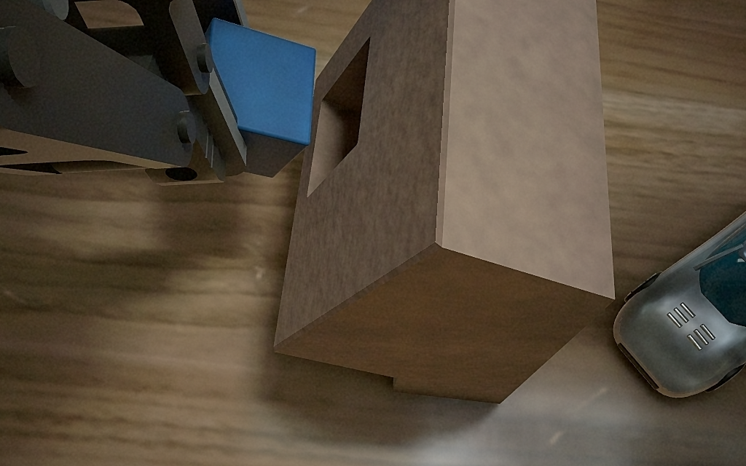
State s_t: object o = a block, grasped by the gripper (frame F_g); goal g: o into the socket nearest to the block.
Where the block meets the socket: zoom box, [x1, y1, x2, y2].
[130, 0, 440, 310]
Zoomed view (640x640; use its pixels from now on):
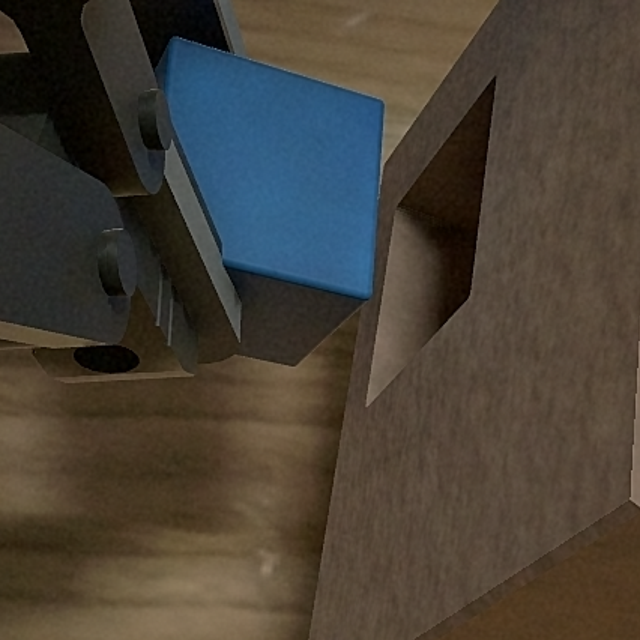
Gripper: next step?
Swing the block's back end 5° up in the image and 5° away from the camera, pivoting on its leading end. Roll it 6° counterclockwise, as seen from its back end. Move the block 2.7 mm up in the image and 12.1 mm toward the camera. Then push it straight in.
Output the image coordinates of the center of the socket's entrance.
(428, 246)
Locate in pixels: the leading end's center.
(339, 239)
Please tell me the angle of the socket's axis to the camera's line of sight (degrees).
74°
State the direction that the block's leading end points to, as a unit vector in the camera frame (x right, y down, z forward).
[0.89, 0.16, 0.43]
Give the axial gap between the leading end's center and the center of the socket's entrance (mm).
7.4 mm
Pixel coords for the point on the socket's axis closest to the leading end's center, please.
(369, 225)
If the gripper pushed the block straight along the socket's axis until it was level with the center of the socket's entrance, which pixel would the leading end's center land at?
(395, 259)
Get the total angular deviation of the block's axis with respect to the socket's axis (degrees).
7°
